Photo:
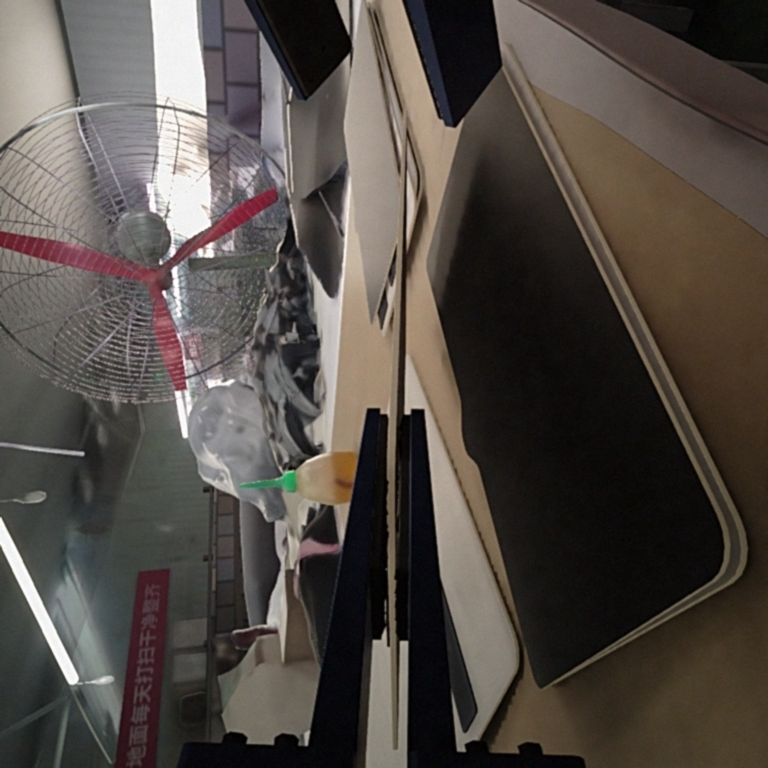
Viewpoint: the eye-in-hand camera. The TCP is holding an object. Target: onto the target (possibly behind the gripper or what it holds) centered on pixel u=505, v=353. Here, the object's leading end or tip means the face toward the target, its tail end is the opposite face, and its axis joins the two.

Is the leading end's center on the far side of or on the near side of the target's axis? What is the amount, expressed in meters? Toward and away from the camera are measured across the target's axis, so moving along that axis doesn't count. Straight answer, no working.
0.0011 m to the far side
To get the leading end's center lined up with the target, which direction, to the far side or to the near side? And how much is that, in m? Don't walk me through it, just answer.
0.0011 m to the near side
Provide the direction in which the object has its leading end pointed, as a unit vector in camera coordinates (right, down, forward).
[1.00, 0.01, -0.04]
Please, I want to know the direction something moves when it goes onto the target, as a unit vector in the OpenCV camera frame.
[0.98, -0.03, 0.21]
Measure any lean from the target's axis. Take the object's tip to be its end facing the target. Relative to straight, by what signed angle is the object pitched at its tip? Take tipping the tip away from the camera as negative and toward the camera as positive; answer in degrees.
+14.4°
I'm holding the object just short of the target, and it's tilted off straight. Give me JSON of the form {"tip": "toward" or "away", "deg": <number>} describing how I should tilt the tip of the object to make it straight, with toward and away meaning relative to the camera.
{"tip": "away", "deg": 14.4}
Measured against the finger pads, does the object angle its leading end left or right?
right
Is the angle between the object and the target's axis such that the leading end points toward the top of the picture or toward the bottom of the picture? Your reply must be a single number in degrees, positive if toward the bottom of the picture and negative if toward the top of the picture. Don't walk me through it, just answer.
2.2
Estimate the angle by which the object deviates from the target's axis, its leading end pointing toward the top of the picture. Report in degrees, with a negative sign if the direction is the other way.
-2.2
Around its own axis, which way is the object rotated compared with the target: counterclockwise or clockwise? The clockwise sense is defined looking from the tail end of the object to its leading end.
counterclockwise
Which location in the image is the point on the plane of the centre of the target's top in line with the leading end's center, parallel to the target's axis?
(505, 375)
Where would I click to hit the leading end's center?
(403, 379)
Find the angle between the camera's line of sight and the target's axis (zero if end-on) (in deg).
67.2
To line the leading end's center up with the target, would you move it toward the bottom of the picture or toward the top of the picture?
up
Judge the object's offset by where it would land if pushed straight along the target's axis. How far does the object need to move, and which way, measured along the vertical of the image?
11.2 mm toward the top
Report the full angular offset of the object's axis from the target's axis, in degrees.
14.5
